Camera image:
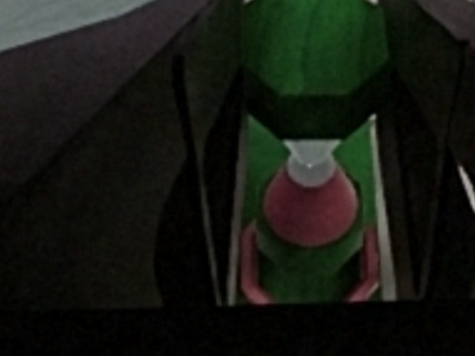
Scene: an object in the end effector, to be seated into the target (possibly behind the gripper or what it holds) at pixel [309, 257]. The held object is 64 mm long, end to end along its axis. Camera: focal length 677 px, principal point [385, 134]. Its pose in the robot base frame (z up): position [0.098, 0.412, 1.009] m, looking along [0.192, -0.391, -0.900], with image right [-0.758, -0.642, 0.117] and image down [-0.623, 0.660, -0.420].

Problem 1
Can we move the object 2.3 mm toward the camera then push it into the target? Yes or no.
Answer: No. Tilt the object's top 8° toward the camera, pivoting on its leading end. Then make that move, and slide it straight in.
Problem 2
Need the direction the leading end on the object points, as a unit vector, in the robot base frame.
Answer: [-0.11, 0.10, -0.99]
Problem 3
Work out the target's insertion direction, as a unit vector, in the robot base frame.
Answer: [0.00, 0.00, -1.00]
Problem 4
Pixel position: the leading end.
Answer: [310, 229]
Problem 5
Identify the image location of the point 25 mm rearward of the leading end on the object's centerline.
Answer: [311, 171]
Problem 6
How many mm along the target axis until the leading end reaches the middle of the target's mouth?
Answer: Hard to tell from nearly end-on: about 13 to 30 mm. A look from the side would settle it.
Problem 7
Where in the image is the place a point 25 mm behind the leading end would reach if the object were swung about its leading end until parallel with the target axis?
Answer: [312, 189]
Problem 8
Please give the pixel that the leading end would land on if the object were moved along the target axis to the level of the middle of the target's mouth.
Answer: [309, 247]
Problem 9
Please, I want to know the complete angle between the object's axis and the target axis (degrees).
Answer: 8°
